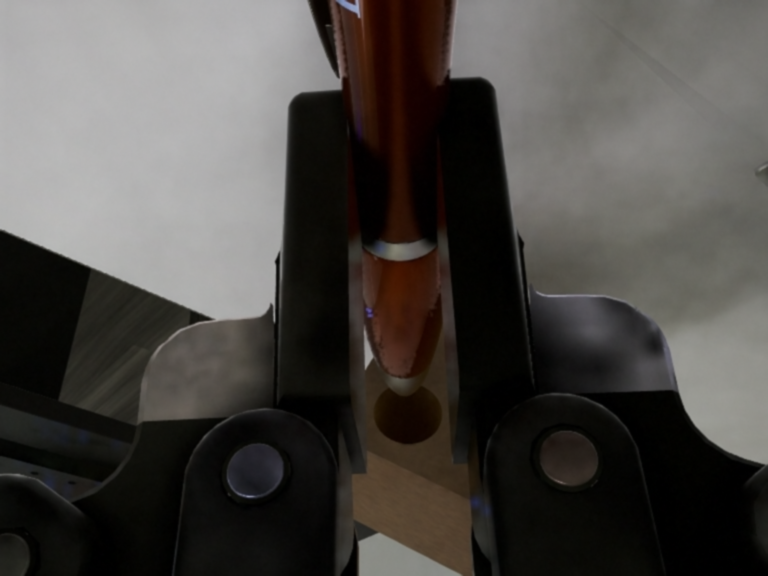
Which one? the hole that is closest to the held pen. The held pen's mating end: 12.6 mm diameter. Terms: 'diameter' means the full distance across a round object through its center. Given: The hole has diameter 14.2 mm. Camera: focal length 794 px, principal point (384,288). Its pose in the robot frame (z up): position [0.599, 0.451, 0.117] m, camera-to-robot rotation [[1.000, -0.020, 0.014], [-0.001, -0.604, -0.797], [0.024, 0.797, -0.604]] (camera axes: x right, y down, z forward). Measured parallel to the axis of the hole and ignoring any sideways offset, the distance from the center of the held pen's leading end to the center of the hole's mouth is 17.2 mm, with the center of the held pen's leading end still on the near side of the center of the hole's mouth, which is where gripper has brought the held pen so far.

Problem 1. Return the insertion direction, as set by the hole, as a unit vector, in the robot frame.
[0.01, -1.00, 0.00]
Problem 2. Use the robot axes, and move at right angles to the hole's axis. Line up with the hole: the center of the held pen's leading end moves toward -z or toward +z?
-z
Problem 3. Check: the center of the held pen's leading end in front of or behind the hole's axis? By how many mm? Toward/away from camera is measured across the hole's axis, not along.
in front, 3.9 mm
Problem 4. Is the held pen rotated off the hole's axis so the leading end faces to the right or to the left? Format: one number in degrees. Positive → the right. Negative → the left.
1
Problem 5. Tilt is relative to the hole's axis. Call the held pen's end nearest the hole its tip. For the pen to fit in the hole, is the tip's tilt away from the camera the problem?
Yes
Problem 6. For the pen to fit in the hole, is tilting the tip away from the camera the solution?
No
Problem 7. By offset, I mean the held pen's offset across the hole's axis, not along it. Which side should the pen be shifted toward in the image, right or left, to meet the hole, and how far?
Right, 0.7 mm
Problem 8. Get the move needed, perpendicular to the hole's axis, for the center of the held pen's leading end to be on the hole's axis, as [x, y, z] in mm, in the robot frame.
[0.9, 0.0, -3.9]
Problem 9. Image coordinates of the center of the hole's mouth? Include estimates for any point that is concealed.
(407,412)
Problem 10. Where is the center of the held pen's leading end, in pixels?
(404,387)
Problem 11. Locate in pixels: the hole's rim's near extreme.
(407,444)
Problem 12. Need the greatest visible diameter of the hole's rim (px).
69 px
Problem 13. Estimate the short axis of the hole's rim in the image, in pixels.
60 px
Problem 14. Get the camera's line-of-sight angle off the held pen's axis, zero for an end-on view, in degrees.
23 deg
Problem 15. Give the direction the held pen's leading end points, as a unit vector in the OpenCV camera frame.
[0.04, 0.51, 0.86]
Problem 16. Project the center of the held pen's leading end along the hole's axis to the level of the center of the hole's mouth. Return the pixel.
(404,430)
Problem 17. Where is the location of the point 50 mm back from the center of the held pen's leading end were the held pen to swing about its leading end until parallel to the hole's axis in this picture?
(406,201)
